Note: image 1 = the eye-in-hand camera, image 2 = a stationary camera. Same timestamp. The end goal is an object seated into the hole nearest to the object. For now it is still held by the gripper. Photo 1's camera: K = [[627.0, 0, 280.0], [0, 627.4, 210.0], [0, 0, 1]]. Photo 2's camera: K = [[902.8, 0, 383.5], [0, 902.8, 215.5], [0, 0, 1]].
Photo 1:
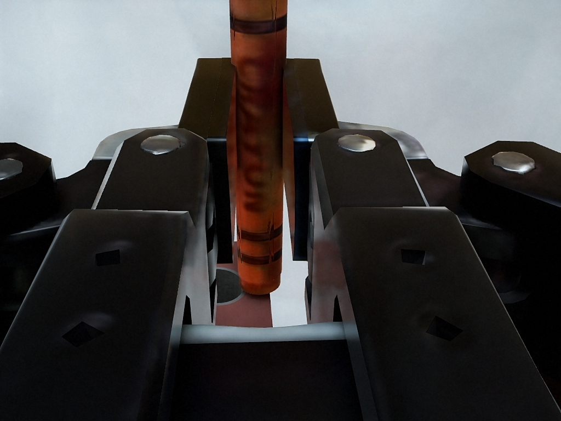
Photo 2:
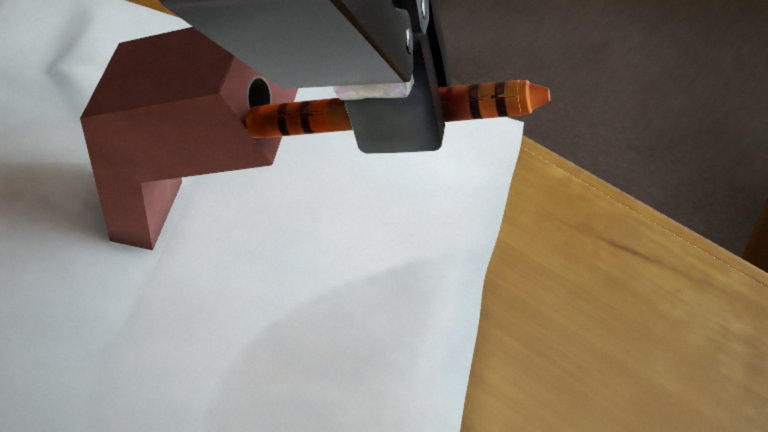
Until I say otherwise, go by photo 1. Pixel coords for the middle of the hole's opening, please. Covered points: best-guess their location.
(216, 285)
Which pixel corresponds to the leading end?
(259, 284)
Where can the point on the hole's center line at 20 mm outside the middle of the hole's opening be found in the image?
(218, 224)
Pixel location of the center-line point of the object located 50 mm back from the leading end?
(258, 84)
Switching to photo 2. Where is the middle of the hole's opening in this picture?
(259, 98)
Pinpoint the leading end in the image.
(251, 122)
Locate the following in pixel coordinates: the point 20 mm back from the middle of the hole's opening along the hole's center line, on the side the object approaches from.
(321, 87)
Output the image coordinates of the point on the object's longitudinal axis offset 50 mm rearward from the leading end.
(429, 105)
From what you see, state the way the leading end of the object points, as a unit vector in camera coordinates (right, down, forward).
[-0.95, 0.06, 0.30]
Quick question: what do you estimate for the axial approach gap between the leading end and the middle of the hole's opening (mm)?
1.0 mm
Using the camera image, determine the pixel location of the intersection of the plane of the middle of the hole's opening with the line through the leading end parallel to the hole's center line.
(248, 123)
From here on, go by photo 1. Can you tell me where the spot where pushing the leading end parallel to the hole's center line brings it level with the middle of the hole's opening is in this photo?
(259, 287)
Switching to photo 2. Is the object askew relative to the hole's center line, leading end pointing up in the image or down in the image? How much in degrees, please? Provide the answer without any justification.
up, 3°
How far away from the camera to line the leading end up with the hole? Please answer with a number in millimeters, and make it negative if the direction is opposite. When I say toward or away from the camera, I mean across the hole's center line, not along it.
7.8
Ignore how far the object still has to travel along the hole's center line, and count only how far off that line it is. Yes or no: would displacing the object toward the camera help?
No
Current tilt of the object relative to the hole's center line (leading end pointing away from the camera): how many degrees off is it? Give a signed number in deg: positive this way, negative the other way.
-8
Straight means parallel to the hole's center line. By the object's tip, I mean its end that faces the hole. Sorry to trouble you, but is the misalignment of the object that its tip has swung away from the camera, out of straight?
No
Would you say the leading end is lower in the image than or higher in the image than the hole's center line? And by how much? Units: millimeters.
lower, 6.2 mm
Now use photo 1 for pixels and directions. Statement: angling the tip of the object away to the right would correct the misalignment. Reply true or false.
false
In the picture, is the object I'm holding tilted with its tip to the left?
No
